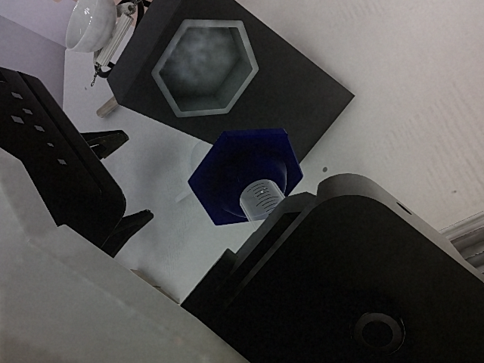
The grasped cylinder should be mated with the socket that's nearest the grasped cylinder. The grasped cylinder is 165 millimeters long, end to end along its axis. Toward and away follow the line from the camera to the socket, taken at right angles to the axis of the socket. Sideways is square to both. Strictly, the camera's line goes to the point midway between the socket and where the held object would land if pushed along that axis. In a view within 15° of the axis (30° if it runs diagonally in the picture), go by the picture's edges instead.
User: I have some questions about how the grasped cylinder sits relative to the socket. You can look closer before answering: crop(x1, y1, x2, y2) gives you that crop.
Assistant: crop(10, 0, 310, 300)
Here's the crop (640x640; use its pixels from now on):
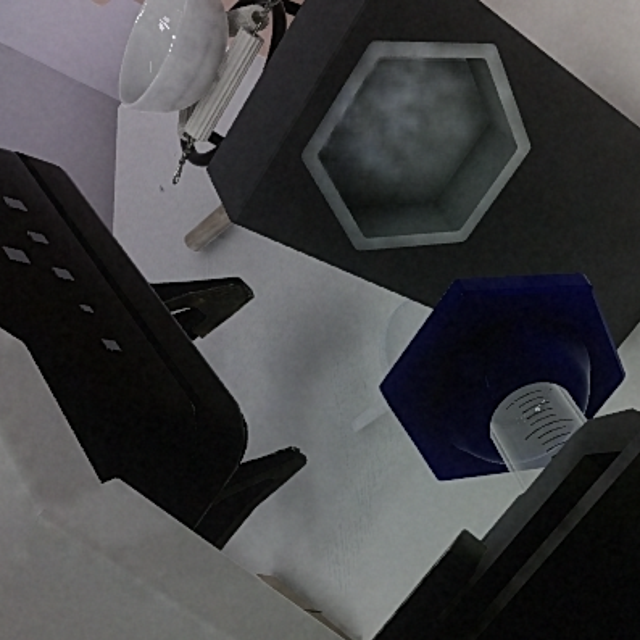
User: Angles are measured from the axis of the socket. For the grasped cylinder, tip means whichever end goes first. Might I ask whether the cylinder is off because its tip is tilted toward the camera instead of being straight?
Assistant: No
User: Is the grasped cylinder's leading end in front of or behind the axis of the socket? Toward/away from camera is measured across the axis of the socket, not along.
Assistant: behind
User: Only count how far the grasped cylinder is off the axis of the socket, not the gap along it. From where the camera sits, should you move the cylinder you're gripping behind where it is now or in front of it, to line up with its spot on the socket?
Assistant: In front
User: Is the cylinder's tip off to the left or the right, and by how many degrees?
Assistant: The right, 2.2°
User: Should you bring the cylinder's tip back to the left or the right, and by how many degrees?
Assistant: The left, 2.2°
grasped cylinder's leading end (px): [504, 375]
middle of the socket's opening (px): [422, 151]
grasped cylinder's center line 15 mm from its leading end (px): [528, 413]
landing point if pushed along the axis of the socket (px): [373, 196]
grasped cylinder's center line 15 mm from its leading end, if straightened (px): [534, 416]
